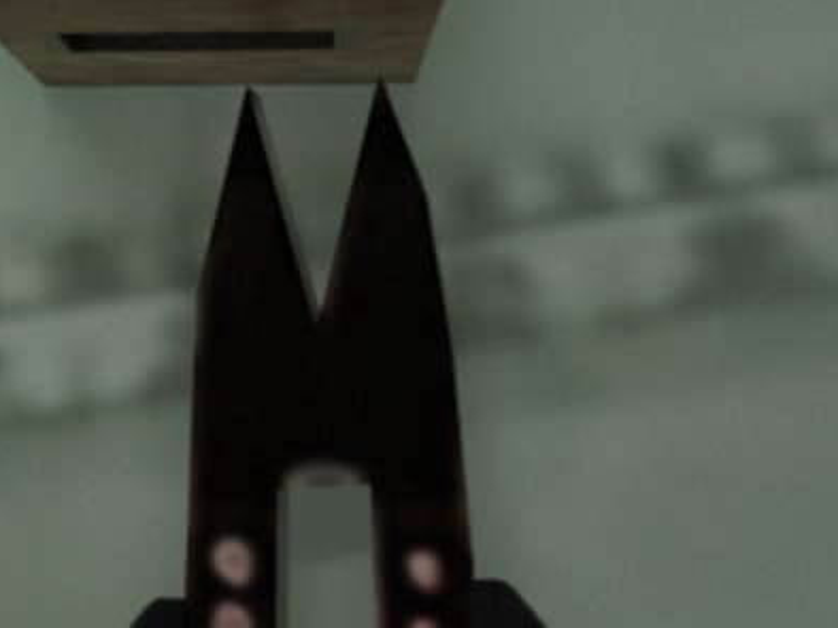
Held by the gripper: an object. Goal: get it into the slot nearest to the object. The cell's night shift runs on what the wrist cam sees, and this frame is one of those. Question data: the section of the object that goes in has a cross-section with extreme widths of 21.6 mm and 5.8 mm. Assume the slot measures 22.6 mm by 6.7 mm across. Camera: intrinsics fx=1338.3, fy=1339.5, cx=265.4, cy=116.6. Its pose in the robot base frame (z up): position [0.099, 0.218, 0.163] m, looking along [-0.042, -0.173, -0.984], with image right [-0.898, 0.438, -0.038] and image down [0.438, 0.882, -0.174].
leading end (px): (318, 83)
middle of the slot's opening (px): (198, 41)
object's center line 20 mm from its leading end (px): (322, 321)
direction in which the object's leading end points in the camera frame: [-0.01, -0.99, 0.15]
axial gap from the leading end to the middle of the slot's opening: 3.1 mm
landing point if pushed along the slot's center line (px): (318, 48)
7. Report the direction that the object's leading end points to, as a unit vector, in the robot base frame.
[-0.43, -0.90, 0.03]
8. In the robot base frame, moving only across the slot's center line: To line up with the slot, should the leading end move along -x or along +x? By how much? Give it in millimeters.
+x, 9.0 mm
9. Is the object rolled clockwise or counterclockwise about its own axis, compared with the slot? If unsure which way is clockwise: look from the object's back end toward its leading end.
counterclockwise
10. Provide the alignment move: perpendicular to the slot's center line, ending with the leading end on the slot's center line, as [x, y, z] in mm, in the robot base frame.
[9.0, -4.4, 2.8]
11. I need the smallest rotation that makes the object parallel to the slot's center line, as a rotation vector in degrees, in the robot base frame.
[1, -1, 0]
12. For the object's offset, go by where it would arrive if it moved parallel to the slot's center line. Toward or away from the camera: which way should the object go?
Toward the camera
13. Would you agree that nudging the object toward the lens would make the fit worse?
No
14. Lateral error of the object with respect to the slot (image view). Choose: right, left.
Right
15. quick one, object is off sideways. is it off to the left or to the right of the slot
to the right
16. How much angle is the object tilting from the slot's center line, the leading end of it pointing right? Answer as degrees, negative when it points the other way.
-1
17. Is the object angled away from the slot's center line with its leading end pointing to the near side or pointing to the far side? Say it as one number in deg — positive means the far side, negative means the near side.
-1
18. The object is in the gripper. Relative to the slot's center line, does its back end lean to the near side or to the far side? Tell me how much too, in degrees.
far side, 1°
